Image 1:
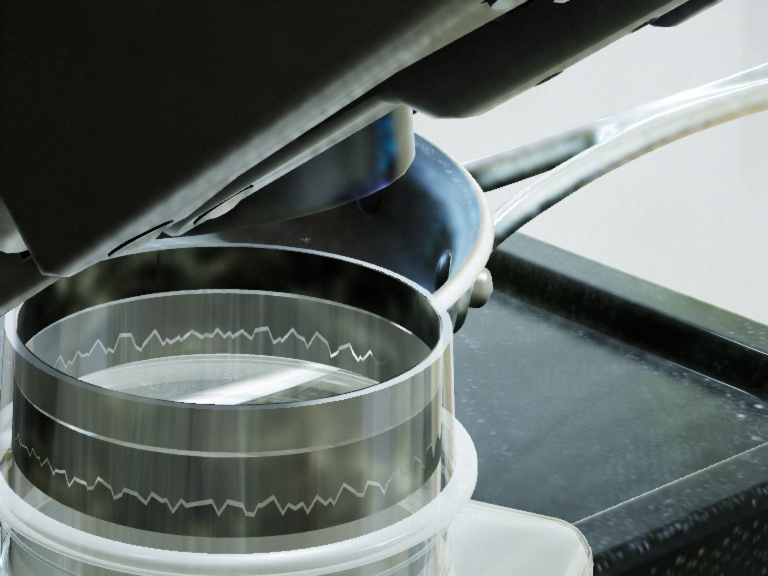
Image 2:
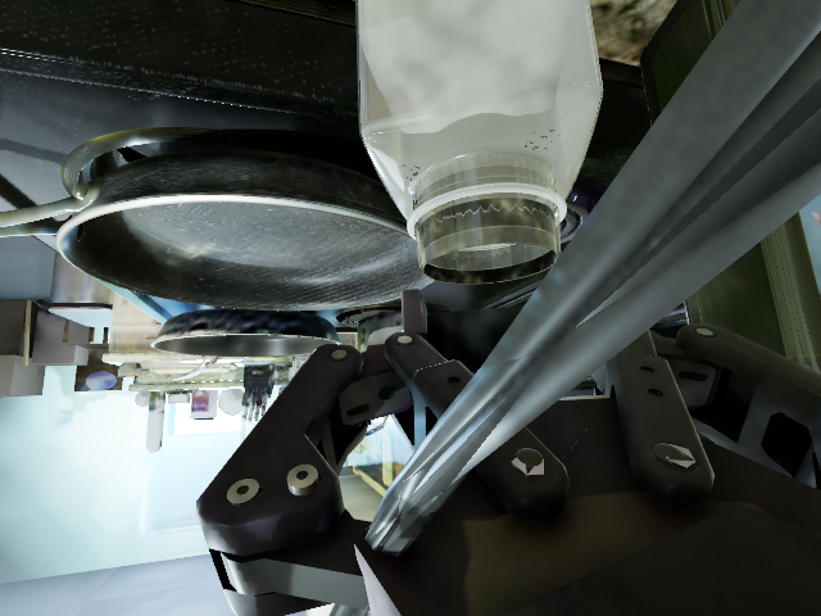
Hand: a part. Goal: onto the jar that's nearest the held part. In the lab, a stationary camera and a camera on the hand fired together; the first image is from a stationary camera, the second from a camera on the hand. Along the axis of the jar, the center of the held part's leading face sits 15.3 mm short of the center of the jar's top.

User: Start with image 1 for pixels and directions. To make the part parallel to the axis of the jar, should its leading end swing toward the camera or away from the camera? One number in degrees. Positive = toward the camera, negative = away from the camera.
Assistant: -4
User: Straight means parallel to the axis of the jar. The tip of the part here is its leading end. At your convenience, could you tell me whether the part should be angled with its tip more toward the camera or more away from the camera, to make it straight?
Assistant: Away
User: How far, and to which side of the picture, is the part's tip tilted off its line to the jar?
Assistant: 6° to the right
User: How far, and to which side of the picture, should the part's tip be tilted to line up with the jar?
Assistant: 6° to the left
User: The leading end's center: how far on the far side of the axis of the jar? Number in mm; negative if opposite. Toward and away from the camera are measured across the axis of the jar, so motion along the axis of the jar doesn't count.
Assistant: +3.1
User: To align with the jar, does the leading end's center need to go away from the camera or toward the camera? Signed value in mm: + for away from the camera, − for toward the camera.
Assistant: -3.1
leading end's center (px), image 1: (161, 174)
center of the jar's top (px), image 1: (230, 317)
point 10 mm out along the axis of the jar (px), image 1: (231, 231)
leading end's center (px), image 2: (493, 313)
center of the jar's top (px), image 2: (488, 266)
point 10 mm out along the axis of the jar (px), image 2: (491, 294)
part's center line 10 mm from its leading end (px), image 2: (495, 340)
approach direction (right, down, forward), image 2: [-0.05, -0.98, 0.20]
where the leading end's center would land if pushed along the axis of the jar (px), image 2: (489, 272)
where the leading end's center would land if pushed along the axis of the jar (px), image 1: (160, 306)
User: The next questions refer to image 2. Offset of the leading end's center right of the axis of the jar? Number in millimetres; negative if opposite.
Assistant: +0.2
